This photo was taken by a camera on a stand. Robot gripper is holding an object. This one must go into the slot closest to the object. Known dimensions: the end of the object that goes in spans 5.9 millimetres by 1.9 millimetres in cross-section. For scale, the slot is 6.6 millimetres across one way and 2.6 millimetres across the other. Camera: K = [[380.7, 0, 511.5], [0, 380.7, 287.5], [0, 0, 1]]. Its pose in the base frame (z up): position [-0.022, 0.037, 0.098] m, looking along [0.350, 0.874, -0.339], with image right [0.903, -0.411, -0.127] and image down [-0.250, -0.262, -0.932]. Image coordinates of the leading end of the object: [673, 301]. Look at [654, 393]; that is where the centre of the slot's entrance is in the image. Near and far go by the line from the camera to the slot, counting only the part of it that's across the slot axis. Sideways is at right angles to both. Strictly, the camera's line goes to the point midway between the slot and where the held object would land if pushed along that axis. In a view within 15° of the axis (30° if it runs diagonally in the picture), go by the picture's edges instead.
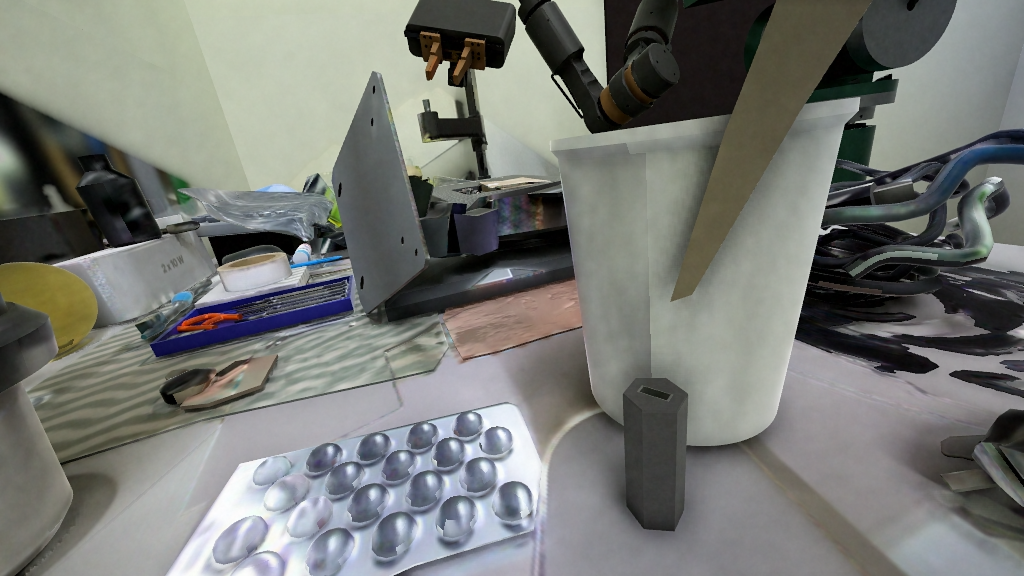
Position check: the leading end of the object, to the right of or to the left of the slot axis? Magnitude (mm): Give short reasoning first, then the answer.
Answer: Bottom at [673, 301], slot at [654, 393]
Gap along the axis ≈ 21.5 mm
Pushed straight in, it lands at [671, 379]
Its miss has a component of 16.9 px to the right
Scale that way ≈ 4.34 px/mm
Offset = 16.9 / 4.34 = 3.9 mm
So: 3.9 mm right
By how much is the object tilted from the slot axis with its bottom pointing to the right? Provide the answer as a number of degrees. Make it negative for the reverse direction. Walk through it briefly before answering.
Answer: Bottom at [673, 301]
50 mm back along its center line: [800, 57]
If it were straight, that would be at [677, 61]
The difference has a component of 119.1 px to the right
At about 6.62 px/mm, that's 119.1 / 6.62 = 18.0 mm
Its tail end leans asin(18.0 / 50) = 21° that way, so its bottom points to the left
So: -21
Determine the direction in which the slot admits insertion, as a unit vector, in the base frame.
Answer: [0.00, 0.00, -1.00]
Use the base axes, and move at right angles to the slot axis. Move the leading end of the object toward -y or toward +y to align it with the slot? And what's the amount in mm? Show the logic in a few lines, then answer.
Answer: Move to the right ≈ -3.9 mm, along [0.71, -0.71, 0.00]
Move away from the viewer ≈ -6.6 mm, along [0.71, 0.71, 0.00]
y: -3.9 × -0.71 + -6.6 × 0.71 = -1.9 mm
So: 1.9 mm -y
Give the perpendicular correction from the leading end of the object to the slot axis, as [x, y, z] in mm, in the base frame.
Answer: [-7.4, -1.9, 0.0]
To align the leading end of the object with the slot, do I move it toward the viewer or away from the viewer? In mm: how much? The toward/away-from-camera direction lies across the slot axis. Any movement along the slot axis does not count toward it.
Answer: 6.6 mm toward
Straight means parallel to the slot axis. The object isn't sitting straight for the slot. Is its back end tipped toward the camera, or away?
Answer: Toward
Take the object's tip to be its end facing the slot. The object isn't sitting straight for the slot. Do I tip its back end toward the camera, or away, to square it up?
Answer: Away
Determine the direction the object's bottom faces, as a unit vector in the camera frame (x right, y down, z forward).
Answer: [-0.17, 0.80, 0.57]
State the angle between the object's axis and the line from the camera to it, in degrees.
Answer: 61
